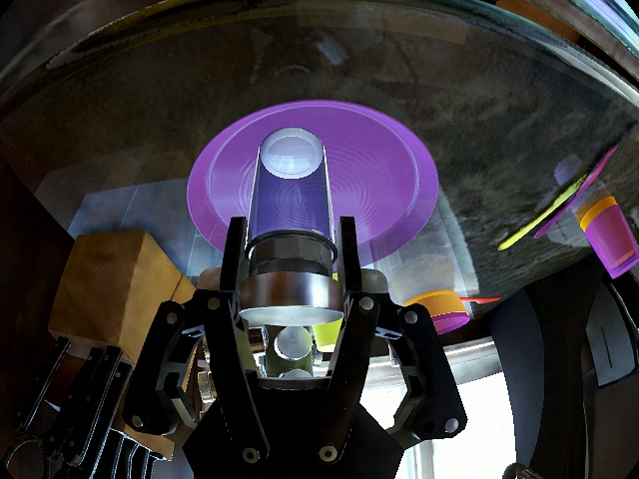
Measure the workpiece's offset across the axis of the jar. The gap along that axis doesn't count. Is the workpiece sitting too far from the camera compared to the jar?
No
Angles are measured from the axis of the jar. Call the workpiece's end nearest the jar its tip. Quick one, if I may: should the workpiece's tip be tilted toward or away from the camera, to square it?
Away
